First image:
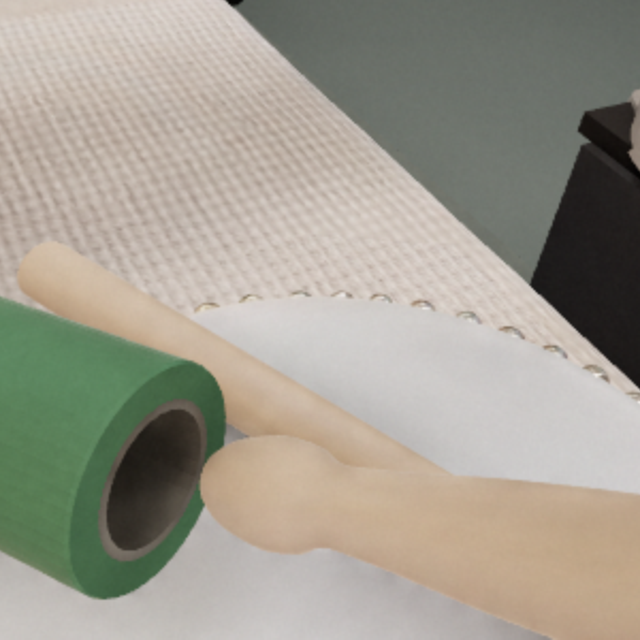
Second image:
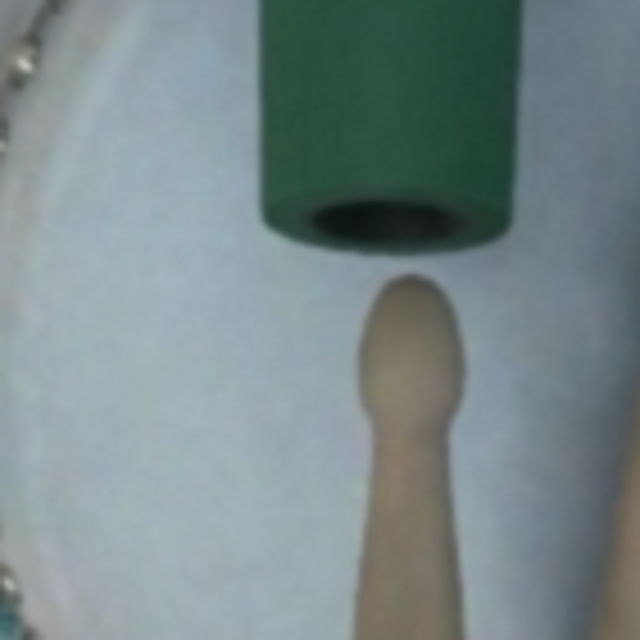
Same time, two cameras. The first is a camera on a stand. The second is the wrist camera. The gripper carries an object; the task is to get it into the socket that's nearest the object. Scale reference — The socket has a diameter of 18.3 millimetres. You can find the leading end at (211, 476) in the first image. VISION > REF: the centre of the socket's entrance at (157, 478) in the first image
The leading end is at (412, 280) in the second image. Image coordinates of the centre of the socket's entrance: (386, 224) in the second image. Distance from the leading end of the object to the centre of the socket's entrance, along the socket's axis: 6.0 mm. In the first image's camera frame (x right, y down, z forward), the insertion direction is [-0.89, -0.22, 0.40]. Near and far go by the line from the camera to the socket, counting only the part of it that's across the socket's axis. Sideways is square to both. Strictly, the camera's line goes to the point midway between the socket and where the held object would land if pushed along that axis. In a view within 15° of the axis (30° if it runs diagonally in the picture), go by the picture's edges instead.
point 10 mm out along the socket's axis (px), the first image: (222, 506)
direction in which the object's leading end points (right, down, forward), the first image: [-0.86, -0.05, 0.50]
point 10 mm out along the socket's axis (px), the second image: (385, 314)
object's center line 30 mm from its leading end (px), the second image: (409, 529)
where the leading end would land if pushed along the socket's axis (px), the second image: (413, 225)
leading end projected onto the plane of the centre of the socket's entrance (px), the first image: (173, 461)
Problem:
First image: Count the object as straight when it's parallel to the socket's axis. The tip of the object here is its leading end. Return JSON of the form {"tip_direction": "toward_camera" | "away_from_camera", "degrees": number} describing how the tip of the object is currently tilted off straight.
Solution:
{"tip_direction": "away_from_camera", "degrees": 9.6}
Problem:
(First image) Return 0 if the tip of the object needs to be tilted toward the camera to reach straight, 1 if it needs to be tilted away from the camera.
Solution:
0
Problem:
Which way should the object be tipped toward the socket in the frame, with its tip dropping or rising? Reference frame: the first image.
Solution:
rising
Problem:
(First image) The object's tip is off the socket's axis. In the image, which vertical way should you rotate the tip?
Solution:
Up
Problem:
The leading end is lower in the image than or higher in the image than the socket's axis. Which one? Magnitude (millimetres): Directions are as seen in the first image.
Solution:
higher, 2.7 mm
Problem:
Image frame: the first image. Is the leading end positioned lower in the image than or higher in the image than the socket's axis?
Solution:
higher
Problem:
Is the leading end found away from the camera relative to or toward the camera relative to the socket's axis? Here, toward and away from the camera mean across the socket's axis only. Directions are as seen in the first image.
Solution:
away
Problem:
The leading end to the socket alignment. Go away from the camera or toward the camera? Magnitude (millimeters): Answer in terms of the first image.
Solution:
toward, 1.7 mm
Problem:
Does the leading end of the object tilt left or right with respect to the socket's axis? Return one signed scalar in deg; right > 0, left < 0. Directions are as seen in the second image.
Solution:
-0.8
